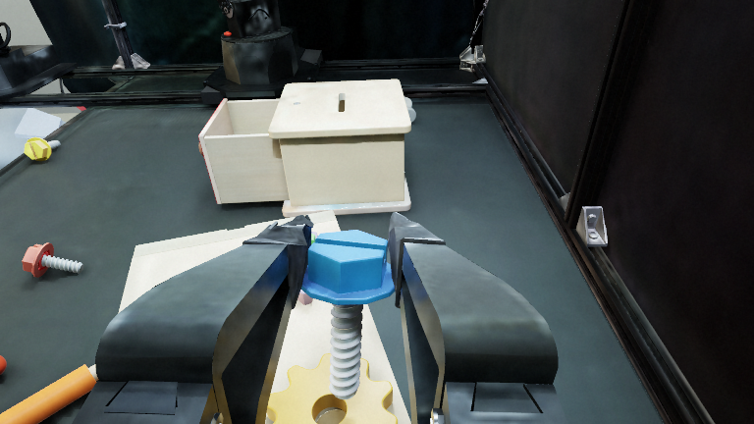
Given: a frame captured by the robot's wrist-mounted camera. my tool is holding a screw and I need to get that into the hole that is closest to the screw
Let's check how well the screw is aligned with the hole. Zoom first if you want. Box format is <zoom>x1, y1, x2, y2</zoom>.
<zoom>270, 214, 480, 424</zoom>
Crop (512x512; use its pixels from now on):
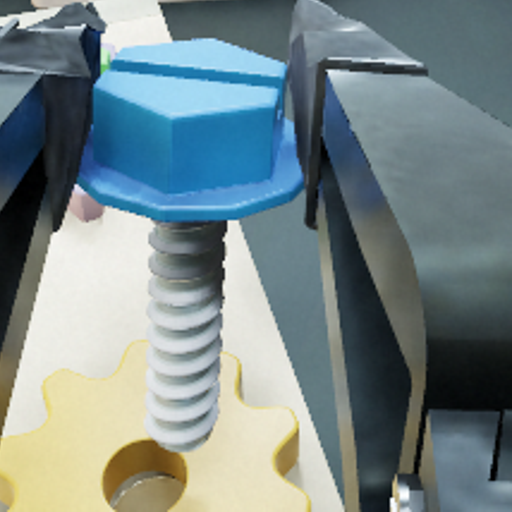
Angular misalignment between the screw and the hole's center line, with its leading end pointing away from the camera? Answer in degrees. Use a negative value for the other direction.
-15
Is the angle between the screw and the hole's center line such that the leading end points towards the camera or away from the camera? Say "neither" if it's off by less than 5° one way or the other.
towards
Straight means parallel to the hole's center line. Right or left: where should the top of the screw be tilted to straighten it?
left
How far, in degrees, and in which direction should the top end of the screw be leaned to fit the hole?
7° to the left
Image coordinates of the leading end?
x=181, y=427
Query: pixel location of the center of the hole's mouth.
x=144, y=478
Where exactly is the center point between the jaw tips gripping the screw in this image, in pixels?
x=201, y=22
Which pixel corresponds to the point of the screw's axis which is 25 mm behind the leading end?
x=185, y=288
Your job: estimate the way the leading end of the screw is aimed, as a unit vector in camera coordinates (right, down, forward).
[-0.05, 0.94, 0.33]
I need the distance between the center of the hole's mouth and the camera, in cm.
19.0 cm
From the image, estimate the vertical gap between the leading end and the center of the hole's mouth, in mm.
12.7
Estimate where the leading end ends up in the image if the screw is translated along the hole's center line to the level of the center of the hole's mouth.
x=186, y=474
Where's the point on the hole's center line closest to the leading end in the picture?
x=137, y=431
